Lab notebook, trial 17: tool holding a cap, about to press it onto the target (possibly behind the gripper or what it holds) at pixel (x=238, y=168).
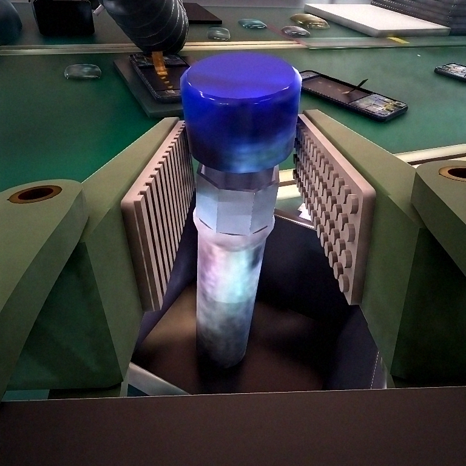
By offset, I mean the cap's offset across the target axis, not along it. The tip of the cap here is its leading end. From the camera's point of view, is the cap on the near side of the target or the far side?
The far side.
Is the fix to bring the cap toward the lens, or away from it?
Toward the lens, 2.2 mm.
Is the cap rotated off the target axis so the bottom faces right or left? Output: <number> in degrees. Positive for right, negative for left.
5
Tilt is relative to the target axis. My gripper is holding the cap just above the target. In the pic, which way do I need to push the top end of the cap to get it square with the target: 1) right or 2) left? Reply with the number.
1
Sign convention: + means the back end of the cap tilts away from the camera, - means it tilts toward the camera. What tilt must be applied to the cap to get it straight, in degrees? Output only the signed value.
+6
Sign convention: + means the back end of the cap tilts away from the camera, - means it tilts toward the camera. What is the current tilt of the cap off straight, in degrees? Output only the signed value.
-6
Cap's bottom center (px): (240, 140)
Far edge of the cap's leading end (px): (243, 113)
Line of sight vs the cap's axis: 58 degrees
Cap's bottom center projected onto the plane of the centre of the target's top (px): (238, 164)
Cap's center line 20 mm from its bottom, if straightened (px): (247, 76)
